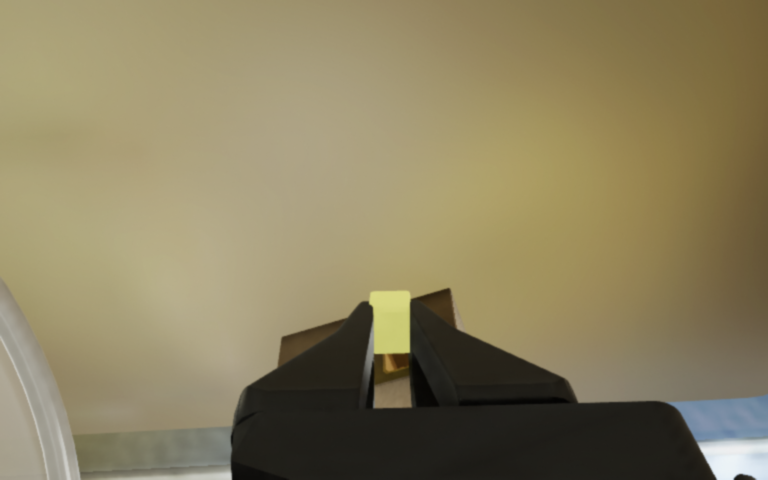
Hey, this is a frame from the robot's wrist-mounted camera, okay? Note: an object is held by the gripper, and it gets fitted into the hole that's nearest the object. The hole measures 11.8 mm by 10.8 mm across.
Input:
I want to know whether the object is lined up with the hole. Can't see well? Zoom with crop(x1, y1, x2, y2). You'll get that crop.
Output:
crop(340, 280, 510, 450)
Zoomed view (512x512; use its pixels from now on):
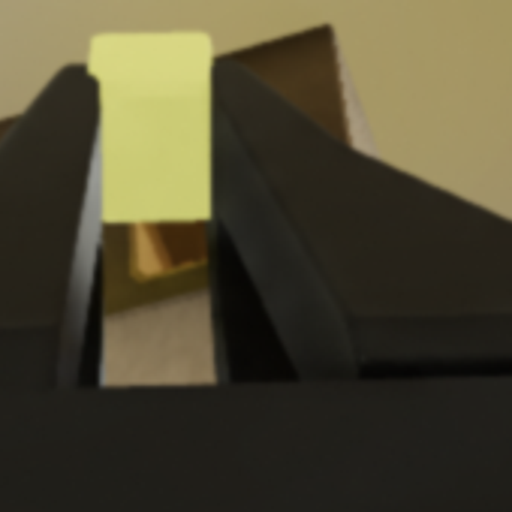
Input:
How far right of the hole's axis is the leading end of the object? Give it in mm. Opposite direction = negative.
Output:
-2.7
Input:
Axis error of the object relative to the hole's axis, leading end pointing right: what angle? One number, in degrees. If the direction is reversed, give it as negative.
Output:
-16
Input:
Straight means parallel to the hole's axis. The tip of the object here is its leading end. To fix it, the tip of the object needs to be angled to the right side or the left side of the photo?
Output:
It needs to be angled to the right side.
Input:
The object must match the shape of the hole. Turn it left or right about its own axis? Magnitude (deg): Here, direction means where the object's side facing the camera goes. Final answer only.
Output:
right, 3 degrees
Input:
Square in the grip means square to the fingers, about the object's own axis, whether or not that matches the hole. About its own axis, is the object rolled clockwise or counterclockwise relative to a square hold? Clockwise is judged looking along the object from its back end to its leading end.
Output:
clockwise
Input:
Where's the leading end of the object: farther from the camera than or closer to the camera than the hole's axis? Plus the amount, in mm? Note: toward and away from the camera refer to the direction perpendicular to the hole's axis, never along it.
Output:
closer, 3.8 mm
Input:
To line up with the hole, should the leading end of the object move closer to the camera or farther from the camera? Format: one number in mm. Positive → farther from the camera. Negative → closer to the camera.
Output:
3.8
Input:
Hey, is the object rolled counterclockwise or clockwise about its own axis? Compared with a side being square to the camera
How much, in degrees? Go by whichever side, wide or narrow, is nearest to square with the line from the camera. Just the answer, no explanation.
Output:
clockwise, 3 degrees
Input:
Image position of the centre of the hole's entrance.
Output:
[200, 219]
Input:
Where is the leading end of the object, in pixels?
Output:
[156, 195]
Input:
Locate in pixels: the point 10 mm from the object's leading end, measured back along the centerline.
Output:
[151, 97]
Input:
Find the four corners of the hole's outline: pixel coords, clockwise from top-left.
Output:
[135, 199], [261, 163], [269, 241], [138, 277]
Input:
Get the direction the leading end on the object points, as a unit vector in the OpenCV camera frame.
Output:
[0.05, 0.87, 0.49]
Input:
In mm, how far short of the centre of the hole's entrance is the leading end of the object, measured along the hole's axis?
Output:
7.0 mm
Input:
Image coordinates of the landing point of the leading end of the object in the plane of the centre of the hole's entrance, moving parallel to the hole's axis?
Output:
[182, 256]
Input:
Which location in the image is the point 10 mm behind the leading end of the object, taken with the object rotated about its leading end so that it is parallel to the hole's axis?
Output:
[117, 104]
